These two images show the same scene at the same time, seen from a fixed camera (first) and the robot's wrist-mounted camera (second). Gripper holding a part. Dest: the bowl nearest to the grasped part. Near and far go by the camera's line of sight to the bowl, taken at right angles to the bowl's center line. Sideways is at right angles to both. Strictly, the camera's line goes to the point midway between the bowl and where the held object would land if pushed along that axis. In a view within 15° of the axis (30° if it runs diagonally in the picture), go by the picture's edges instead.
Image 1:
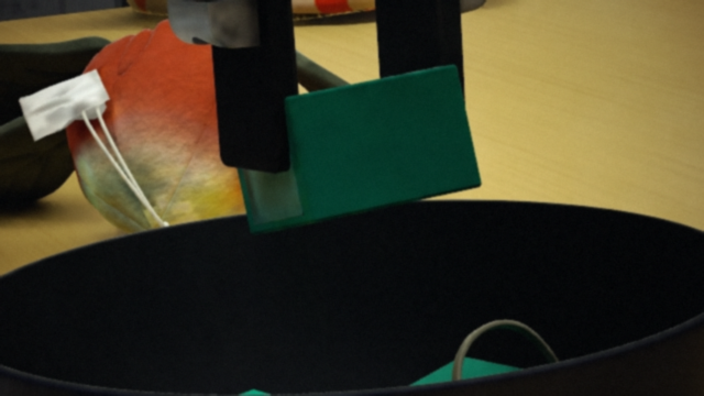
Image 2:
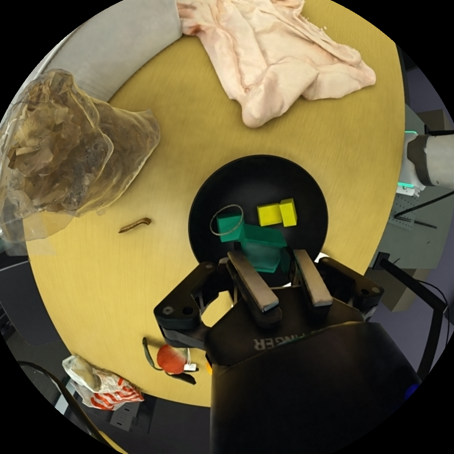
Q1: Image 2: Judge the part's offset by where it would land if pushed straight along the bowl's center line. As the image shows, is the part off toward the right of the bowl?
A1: No
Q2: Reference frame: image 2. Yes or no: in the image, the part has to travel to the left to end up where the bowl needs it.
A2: No
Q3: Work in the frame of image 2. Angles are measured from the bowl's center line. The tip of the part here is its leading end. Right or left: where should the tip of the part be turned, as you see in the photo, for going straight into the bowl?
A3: left
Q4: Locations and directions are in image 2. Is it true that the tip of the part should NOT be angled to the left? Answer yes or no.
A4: no
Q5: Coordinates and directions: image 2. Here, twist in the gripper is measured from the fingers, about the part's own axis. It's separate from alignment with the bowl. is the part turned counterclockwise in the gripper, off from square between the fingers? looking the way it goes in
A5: no
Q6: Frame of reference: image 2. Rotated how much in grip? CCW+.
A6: -13°
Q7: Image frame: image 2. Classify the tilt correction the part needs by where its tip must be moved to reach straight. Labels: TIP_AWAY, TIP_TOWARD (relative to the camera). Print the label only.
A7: TIP_AWAY
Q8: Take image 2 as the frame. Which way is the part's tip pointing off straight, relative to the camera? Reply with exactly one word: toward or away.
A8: toward
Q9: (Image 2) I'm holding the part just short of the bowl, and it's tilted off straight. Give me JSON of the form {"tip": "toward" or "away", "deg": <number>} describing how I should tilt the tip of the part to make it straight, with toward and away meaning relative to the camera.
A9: {"tip": "away", "deg": 12}
